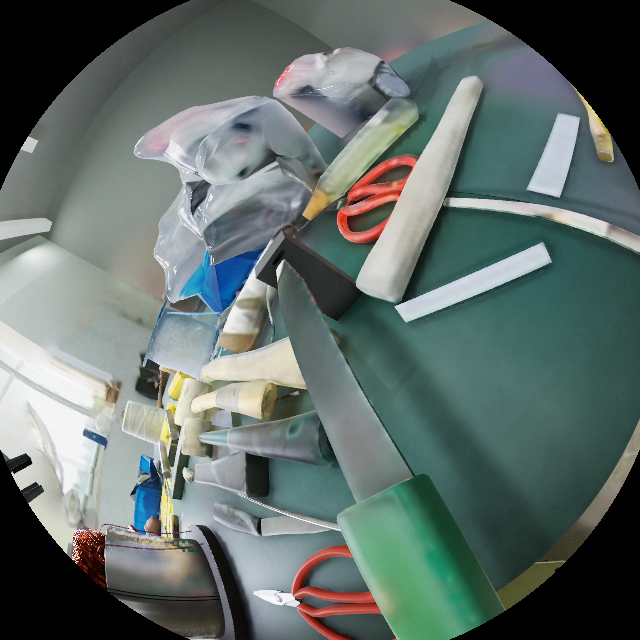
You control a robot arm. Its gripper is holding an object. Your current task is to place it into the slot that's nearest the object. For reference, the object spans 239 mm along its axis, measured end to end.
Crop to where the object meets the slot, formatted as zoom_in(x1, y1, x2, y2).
zoom_in(230, 210, 330, 310)
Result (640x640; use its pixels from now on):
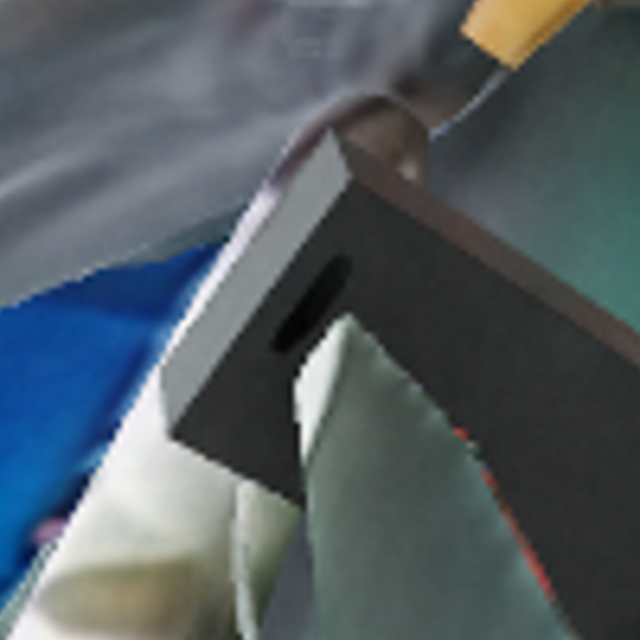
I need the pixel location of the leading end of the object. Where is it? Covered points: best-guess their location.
(325, 351)
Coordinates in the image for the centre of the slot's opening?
(313, 305)
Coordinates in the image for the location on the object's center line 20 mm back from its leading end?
(374, 449)
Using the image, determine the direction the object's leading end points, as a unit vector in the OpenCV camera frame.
[-0.33, -0.59, 0.74]
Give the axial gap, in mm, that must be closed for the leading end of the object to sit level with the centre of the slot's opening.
10.7 mm
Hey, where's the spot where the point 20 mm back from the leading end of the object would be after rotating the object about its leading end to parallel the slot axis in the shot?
(353, 455)
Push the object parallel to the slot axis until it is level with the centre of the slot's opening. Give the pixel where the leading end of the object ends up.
(313, 306)
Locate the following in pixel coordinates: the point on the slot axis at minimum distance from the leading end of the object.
(325, 351)
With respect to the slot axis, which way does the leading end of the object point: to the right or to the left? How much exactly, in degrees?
5° left
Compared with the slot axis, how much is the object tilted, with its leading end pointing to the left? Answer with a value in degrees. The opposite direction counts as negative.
5
